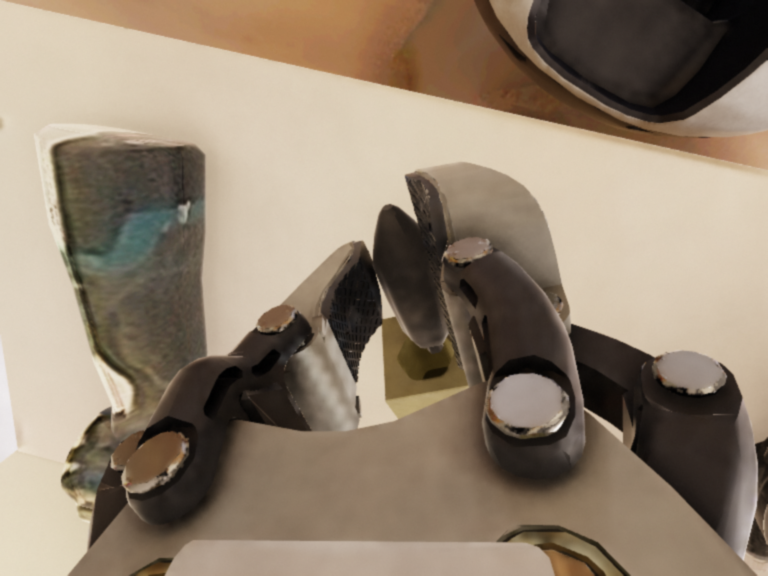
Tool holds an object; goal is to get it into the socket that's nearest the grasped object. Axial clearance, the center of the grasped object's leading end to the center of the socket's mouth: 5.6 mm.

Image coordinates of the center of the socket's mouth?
[425, 353]
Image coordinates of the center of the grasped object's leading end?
[435, 347]
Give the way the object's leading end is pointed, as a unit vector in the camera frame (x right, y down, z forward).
[0.30, 0.74, 0.60]
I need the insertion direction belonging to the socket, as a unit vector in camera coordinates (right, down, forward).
[0.30, 0.59, 0.75]
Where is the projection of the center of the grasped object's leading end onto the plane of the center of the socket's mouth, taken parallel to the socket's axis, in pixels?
[438, 355]
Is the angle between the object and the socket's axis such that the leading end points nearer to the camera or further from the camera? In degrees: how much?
Nearer, 11°
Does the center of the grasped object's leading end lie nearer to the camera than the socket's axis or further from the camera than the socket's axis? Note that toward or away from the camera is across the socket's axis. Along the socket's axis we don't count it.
Nearer
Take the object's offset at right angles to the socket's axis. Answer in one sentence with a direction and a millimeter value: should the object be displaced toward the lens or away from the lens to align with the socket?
It should be displaced 2.8 mm away from the lens.
